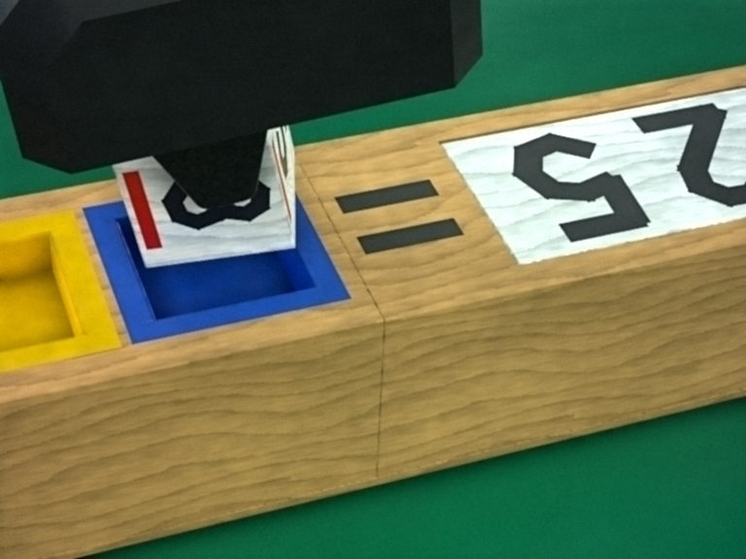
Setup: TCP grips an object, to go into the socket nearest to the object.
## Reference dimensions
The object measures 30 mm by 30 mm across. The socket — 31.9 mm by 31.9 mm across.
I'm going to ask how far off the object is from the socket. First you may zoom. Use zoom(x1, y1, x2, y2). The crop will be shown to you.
zoom(50, 0, 440, 390)
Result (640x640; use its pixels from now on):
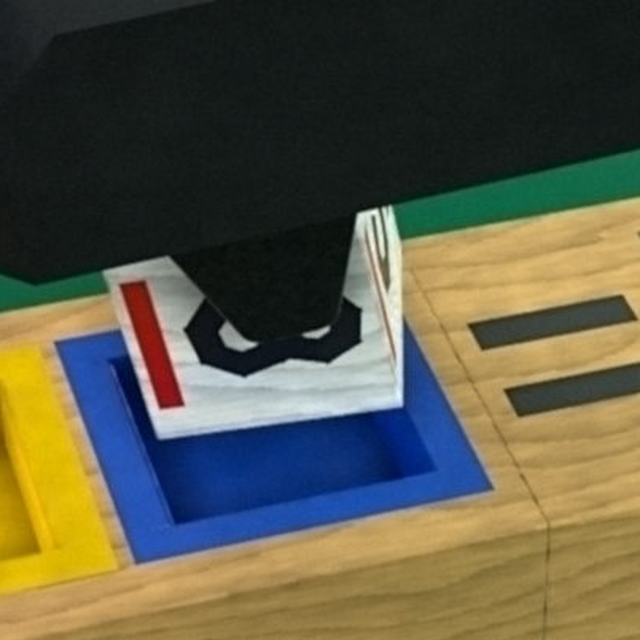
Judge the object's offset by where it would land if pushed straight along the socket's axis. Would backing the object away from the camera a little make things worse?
Yes
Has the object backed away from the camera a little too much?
Yes
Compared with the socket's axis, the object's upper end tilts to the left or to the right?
left
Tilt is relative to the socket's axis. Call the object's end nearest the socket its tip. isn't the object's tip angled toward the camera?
no
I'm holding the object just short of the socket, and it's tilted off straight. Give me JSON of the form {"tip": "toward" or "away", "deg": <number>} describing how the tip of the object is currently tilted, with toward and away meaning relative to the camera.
{"tip": "away", "deg": 3}
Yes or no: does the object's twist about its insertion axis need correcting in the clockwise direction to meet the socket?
No
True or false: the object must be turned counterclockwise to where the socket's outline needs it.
True
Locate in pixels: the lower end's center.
(283, 342)
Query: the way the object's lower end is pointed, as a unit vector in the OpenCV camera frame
[0.14, 0.71, 0.69]
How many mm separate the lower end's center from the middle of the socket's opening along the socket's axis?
5.7 mm
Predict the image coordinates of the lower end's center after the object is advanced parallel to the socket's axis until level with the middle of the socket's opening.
(284, 378)
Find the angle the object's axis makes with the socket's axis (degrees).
11°
